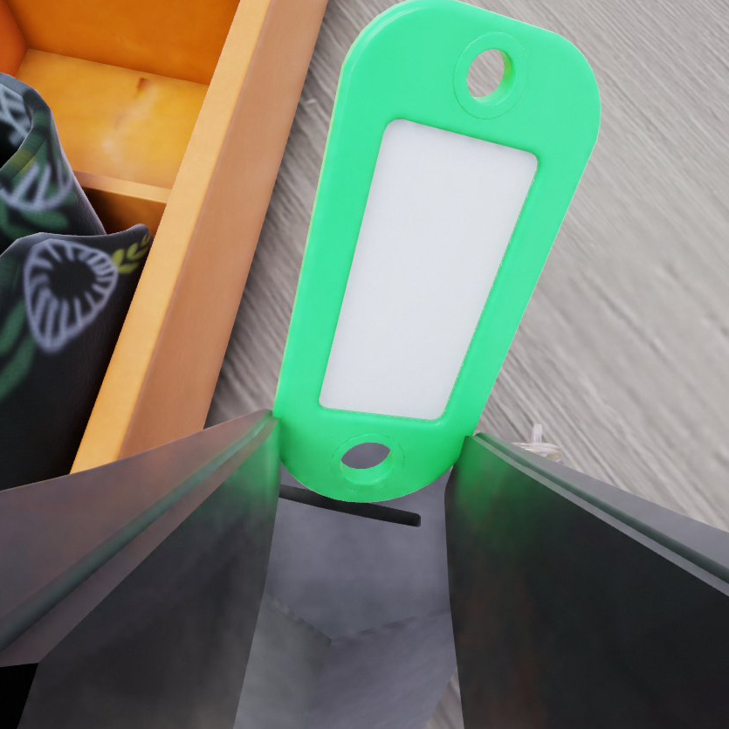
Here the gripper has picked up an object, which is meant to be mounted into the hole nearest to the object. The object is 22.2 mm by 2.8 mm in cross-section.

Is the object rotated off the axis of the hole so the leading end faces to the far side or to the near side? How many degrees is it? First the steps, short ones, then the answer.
If it were straight, the object would be seen about 51° from end-on
It's seen about 49° from end-on
Its back end leans 51 - 49 = 2° to the near side, so its leading end points to the far side
Answer: Far side, 2 deg

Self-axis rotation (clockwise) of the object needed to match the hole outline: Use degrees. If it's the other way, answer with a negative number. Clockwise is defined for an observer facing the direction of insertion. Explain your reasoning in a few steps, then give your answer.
Across its leading end, its midline runs from (305, 493) to (397, 500)
Matched to the hole, that would run from (306, 486) to (398, 507)
So it's rolled about 12° counterclockwise
Answer: +12

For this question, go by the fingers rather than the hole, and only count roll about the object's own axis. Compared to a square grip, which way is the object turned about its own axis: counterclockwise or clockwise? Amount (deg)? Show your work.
Across its leading end, its midline runs from (305, 493) to (397, 500)
Square in the fingers, that would run from (305, 488) to (398, 505)
So it's rolled about 9° counterclockwise
Answer: Counterclockwise, 9 deg

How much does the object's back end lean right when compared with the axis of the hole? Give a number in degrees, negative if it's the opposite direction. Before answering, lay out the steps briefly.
Leading end at (352, 496)
30 mm back along its center line: (427, 259)
If it were straight, that would be at (424, 256)
The difference has a component of 3.8 px right
At about 10.83 px/mm, that's 3.8 / 10.83 = 0.4 mm
Its back end leans asin(0.4 / 30) = 1° that way, so its leading end points left
Answer: +1

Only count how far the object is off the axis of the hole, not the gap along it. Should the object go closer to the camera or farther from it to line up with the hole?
Farther

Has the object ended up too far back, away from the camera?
No
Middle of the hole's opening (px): (348, 505)
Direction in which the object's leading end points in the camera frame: [-0.26, 0.78, 0.56]
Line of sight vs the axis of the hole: 50 deg
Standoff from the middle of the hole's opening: 14.8 mm
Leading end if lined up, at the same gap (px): (371, 427)
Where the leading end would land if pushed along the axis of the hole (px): (327, 581)
